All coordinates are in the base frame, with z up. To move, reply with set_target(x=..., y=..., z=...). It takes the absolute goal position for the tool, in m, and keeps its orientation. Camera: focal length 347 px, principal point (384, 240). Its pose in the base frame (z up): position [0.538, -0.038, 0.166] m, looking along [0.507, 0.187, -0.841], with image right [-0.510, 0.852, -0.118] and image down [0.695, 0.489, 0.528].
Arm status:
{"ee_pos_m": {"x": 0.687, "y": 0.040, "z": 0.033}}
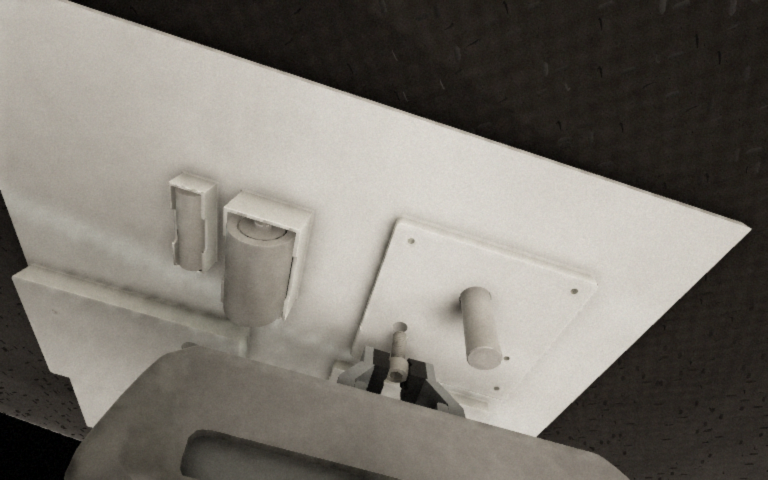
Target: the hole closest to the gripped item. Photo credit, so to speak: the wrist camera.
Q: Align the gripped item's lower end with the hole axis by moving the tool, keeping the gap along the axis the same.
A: set_target(x=0.684, y=0.038, z=0.033)
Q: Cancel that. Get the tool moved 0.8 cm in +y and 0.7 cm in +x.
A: set_target(x=0.694, y=0.048, z=0.033)
